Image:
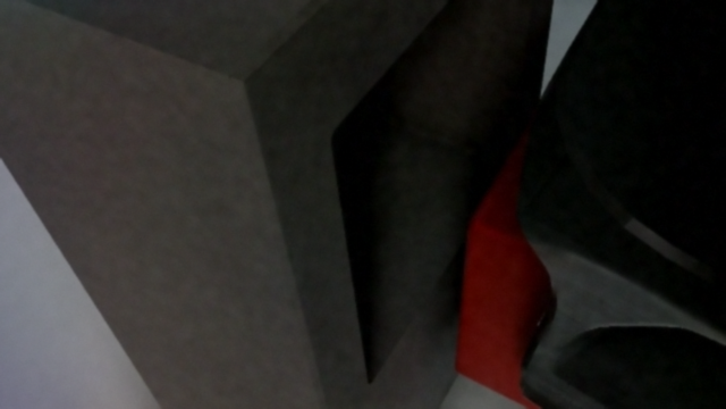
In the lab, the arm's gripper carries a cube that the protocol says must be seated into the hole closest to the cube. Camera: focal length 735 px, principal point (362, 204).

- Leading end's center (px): (521, 197)
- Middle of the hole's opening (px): (450, 155)
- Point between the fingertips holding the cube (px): (636, 256)
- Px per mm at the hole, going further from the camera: 2.2
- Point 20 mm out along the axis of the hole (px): (589, 205)
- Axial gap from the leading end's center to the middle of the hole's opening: 5.3 mm
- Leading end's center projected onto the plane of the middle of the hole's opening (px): (493, 186)
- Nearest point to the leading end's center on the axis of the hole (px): (485, 167)
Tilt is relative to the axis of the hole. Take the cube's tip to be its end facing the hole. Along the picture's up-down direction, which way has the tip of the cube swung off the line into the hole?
Upward
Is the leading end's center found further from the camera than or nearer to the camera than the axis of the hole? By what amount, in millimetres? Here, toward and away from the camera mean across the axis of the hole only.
Further, 28.3 mm
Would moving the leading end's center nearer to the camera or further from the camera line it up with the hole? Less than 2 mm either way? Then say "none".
Nearer
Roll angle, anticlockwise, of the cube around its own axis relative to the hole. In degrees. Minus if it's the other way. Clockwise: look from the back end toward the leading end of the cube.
4
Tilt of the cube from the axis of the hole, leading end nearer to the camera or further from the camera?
Nearer
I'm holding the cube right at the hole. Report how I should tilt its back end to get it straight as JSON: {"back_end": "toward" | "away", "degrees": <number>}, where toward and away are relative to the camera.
{"back_end": "toward", "degrees": 3}
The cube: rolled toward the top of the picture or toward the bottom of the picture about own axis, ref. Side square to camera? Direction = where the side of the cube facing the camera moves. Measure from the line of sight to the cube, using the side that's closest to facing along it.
Up
